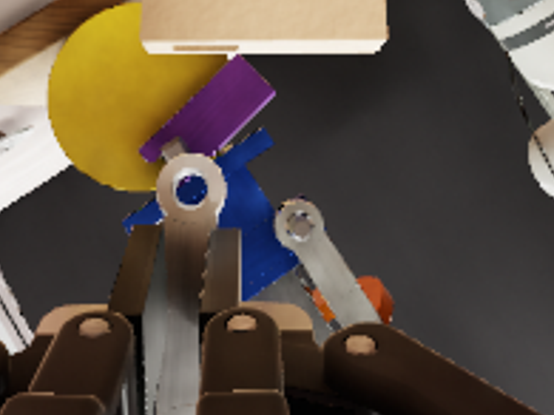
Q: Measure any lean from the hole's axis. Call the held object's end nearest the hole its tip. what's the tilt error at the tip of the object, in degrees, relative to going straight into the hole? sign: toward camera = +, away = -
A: -4°
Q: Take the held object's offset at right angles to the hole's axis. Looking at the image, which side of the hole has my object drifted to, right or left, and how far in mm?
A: Left, 2.8 mm
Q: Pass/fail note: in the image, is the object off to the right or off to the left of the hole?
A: Off to the left
